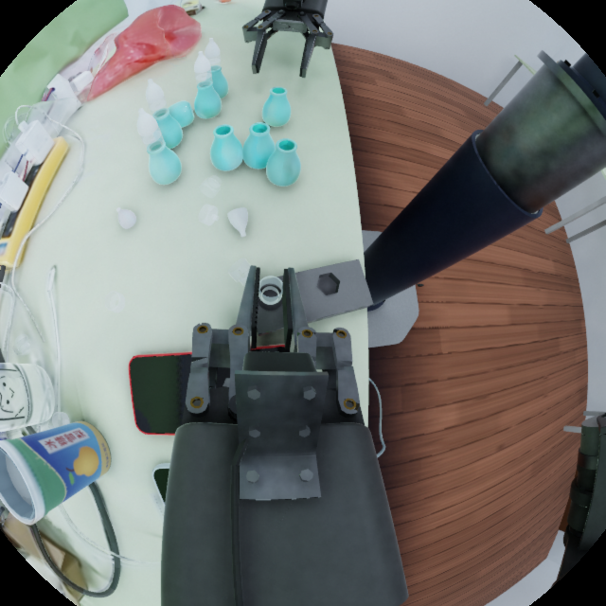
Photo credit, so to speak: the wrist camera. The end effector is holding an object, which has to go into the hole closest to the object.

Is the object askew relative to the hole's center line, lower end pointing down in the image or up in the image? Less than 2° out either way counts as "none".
down
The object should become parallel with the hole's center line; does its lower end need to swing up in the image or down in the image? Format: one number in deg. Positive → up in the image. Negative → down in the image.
13
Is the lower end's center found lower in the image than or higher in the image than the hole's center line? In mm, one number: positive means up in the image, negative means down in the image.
-0.2
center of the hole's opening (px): [270, 297]
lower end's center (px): [270, 297]
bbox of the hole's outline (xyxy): [257, 284, 283, 310]
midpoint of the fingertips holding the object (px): [271, 279]
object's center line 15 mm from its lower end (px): [270, 288]
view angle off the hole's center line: 13°
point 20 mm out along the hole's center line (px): [270, 291]
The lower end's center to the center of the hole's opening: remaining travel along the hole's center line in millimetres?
Can't tell exactly when looking along the axis: probably 0 to 17 mm. A look from the side would settle it.
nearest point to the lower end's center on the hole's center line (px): [270, 297]
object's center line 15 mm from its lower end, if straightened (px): [270, 292]
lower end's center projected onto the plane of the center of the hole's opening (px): [270, 297]
